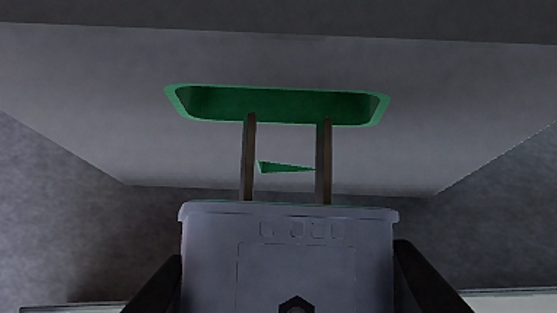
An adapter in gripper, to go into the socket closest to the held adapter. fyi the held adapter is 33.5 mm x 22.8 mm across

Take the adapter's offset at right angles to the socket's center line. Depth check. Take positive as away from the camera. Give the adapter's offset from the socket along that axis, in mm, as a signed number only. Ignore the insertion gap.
-9.7

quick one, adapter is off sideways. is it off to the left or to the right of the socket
to the right

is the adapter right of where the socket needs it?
yes
